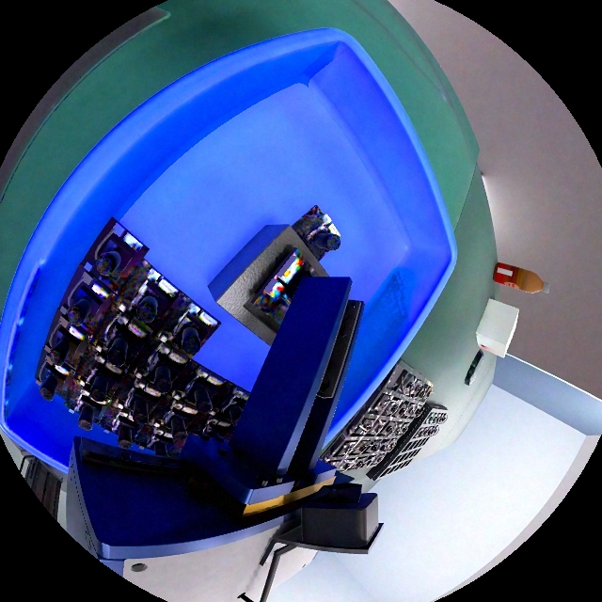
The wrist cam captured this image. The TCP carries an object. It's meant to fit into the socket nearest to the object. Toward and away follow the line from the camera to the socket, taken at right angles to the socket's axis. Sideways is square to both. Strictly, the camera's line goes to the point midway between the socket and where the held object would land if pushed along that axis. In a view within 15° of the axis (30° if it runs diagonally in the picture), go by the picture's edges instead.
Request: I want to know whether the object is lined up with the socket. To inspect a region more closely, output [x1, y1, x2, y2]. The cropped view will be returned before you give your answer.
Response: [170, 150, 400, 380]
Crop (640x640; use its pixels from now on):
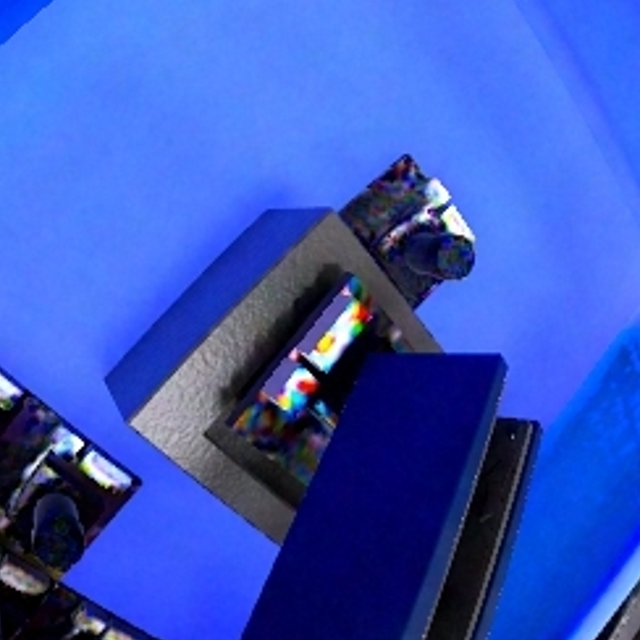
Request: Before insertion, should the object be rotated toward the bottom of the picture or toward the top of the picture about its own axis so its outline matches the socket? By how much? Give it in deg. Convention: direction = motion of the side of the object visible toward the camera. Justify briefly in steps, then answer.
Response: Across its leading end, its midline runs from (282, 467) to (391, 327)
Matched to the socket, that would run from (279, 465) to (393, 331)
So it's rolled about 3° toward the bottom of the picture
Answer: up, 3°
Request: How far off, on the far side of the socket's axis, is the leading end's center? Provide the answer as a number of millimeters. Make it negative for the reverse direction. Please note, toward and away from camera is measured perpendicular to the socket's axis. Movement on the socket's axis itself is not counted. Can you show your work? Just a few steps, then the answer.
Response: Leading end at (337, 396), socket at (326, 420)
Gap along the axis ≈ 5.4 mm
Pushed straight in, it lands at (326, 390)
Its miss has a component of 15.9 px to the near side
Scale that way ≈ 3.93 px/mm
Offset = 15.9 / 3.93 = 4.0 mm
Answer: -4.0
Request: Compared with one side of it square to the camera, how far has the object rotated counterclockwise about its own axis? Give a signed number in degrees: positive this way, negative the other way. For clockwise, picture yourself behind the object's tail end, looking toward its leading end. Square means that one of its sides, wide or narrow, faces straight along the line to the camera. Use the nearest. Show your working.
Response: Across its leading end, its midline runs from (282, 467) to (391, 327)
Square to the camera, that would run from (294, 474) to (381, 318)
So it's rolled about 11° clockwise
Answer: -11
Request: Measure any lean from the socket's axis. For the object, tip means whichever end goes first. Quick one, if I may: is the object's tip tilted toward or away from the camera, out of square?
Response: Toward
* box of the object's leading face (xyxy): [224, 271, 428, 504]
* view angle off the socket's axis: 31°
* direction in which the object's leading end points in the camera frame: [-0.63, -0.36, 0.69]
